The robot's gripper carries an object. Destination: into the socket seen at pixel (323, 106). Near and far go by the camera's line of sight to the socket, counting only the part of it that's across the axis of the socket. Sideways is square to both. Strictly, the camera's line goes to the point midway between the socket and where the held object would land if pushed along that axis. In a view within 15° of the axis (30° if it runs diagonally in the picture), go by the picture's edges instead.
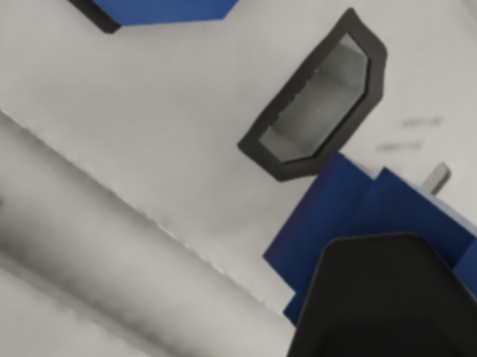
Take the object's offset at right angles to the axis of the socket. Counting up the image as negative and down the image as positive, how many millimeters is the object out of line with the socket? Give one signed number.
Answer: +12.0 mm
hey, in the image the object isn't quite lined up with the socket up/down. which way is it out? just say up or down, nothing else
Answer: down
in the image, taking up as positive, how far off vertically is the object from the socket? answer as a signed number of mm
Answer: -12.0 mm
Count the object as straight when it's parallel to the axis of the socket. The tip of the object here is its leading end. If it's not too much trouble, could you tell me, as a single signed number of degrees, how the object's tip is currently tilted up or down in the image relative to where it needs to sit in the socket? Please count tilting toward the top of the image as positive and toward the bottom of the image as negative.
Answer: +4.5°
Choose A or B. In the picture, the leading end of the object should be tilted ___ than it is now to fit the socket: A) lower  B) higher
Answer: A
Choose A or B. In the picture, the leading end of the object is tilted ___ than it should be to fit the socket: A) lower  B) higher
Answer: B
